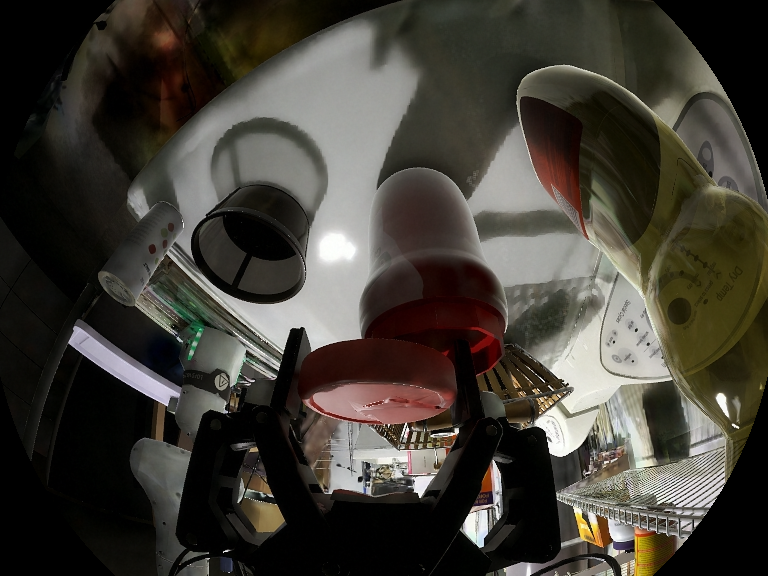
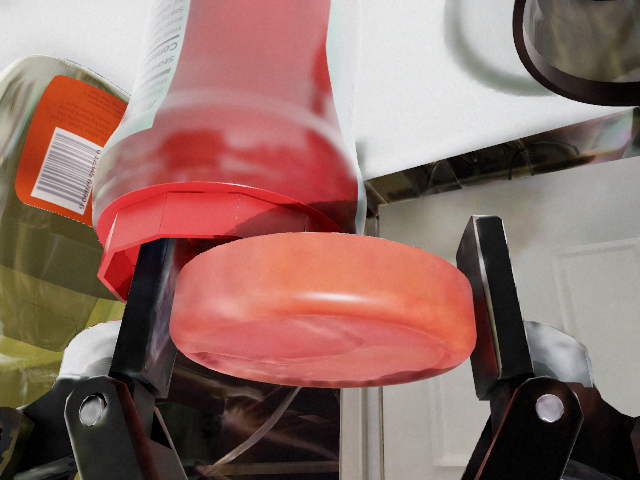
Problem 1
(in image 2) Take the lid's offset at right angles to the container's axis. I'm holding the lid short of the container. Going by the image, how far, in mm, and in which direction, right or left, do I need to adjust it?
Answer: 23.7 mm, left

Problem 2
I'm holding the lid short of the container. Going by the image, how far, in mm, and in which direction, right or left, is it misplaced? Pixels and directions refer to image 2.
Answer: 23.7 mm, right

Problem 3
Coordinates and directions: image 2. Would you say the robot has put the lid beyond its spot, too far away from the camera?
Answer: No

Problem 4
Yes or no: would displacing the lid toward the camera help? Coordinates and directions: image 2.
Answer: No

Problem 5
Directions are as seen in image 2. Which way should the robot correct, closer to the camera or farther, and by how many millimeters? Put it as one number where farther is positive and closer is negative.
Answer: +11.1 mm
